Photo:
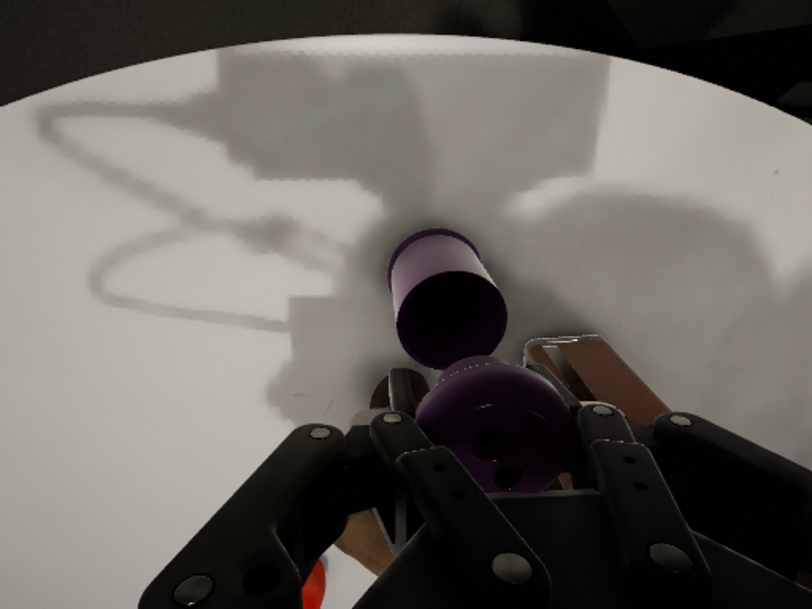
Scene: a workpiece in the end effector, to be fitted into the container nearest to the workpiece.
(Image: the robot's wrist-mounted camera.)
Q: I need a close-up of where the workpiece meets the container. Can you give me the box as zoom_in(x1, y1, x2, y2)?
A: zoom_in(300, 210, 620, 530)
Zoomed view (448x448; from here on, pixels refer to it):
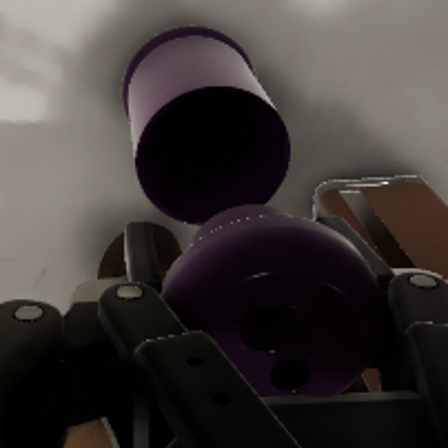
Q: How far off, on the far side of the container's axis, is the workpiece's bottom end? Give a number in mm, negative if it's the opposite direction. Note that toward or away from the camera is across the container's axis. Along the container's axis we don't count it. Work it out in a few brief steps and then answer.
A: Leading end at (248, 258), container at (213, 159)
Gap along the axis ≈ 32.7 mm
Pushed straight in, it lands at (223, 189)
Its miss has a component of 31.7 px to the far side
Scale that way ≈ 3.16 px/mm
Offset = 31.7 / 3.16 = 10.0 mm
Final answer: 10.0
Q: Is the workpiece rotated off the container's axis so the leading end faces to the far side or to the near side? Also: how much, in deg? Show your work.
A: Leading end at (248, 258)
30 mm back along its center line: (277, 349)
If it were straight, that would be at (280, 349)
The difference has a component of 1.1 px to the near side
At about 3.92 px/mm, that's 1.1 / 3.92 = 0.3 mm
Its rear end leans asin(0.3 / 30) = 1° that way, so its leading end points to the far side
Final answer: 1° to the far side
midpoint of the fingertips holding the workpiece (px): (231, 249)
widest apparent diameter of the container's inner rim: 146 px
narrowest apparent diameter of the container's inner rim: 127 px
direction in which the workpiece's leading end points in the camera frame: [-0.05, -0.41, 0.91]
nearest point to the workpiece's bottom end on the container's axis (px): (236, 224)
